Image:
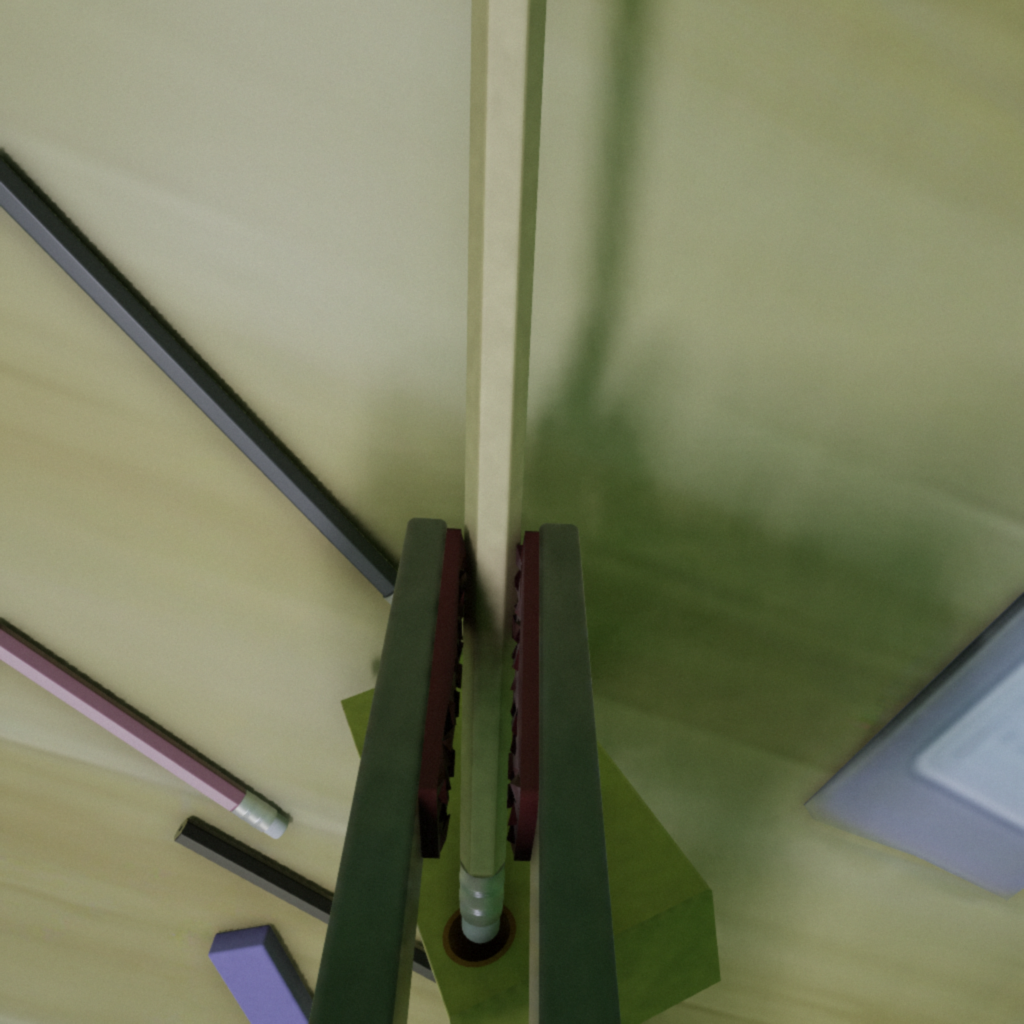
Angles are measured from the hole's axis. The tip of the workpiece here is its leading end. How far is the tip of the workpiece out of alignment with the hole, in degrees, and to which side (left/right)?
12 degrees, left
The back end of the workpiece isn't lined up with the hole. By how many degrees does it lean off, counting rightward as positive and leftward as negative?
+12°
